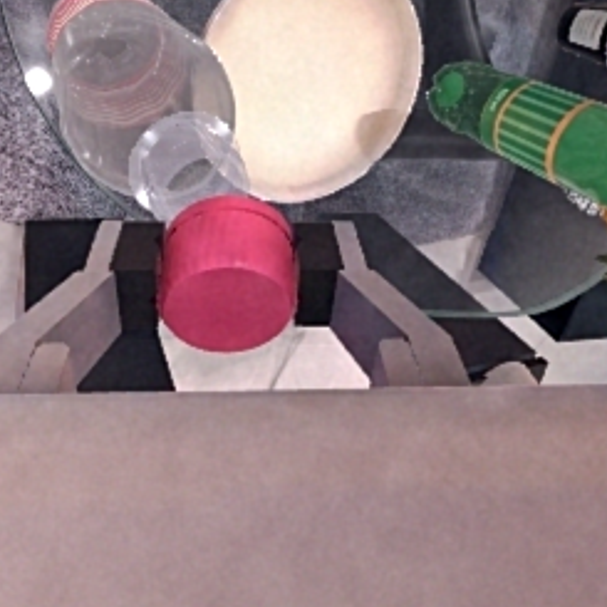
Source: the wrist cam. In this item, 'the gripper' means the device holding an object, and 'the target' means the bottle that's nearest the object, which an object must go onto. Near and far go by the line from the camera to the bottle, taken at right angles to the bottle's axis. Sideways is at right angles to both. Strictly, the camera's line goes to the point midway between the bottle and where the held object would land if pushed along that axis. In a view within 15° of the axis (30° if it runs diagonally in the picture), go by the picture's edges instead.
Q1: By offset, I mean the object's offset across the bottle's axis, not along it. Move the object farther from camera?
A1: No
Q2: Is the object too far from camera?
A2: Yes
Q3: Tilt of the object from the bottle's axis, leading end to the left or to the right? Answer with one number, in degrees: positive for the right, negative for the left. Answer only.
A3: 23.0
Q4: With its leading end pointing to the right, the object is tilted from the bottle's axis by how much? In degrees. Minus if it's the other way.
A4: 23.0
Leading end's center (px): (228, 244)
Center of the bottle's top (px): (204, 195)
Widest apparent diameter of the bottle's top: 100 px
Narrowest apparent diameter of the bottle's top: 80 px
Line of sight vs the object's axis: 45.8 degrees
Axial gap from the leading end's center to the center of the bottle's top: 11.3 mm
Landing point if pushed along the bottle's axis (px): (214, 219)
